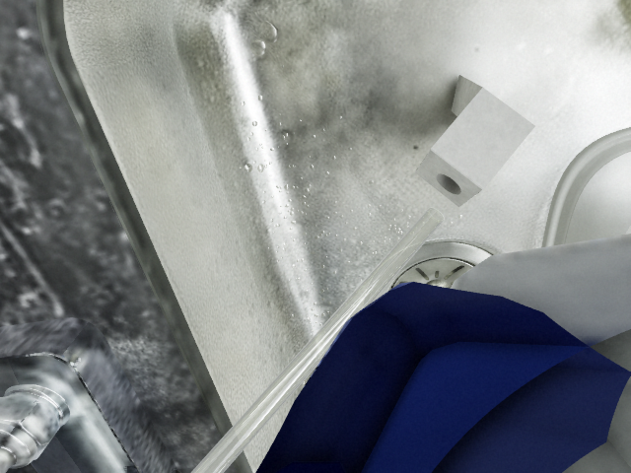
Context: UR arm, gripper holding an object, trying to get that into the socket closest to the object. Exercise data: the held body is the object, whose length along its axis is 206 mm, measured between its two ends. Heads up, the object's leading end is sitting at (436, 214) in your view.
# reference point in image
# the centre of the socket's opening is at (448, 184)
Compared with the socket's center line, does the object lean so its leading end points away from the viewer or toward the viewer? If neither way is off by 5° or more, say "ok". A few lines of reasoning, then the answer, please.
If it were straight, the object would be seen about 71° from end-on
It's seen about 62° from end-on
Its rear end leans 71 - 62 = 9° toward the viewer, so its leading end points away from the viewer
Answer: Away
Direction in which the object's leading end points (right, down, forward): [0.67, -0.69, 0.26]
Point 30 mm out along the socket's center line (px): (412, 227)

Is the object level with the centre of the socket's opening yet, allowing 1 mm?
No
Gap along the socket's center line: 16.8 mm
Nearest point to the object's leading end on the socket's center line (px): (428, 208)
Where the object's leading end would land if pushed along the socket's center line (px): (456, 190)
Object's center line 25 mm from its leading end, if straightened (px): (405, 251)
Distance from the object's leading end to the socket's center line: 5.0 mm
